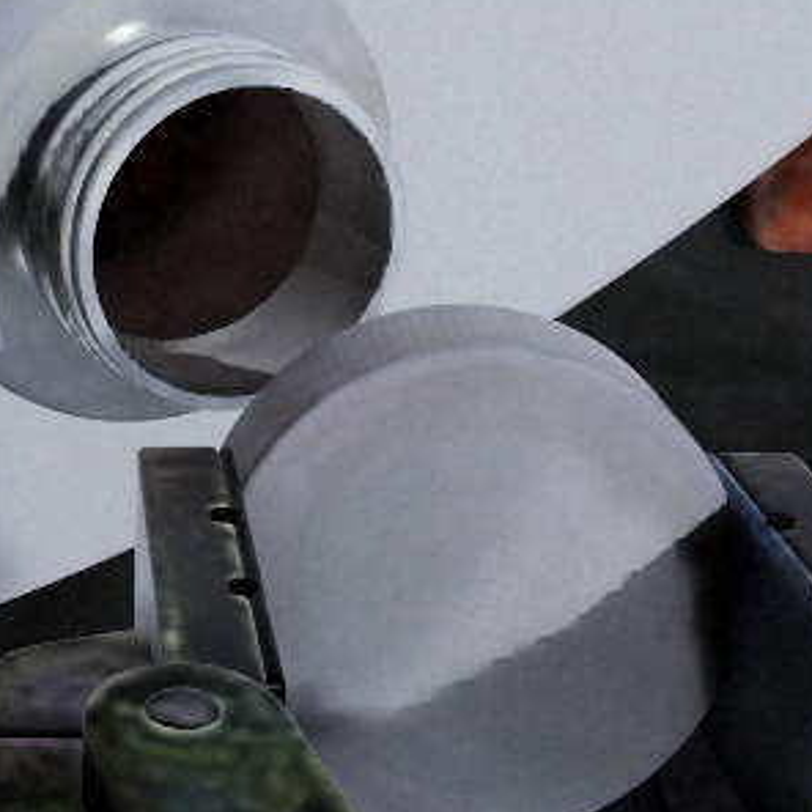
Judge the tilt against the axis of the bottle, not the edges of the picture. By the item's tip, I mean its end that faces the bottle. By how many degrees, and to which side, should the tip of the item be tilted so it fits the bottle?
16° to the left
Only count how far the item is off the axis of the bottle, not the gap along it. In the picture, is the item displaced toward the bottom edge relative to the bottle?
Yes
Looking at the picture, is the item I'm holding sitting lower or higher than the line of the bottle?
lower
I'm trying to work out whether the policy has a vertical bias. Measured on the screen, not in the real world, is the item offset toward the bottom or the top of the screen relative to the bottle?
Bottom
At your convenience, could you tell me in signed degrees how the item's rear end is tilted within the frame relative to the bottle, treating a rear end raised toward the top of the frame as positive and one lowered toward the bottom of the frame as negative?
+2°
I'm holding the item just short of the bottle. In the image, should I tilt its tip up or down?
Up
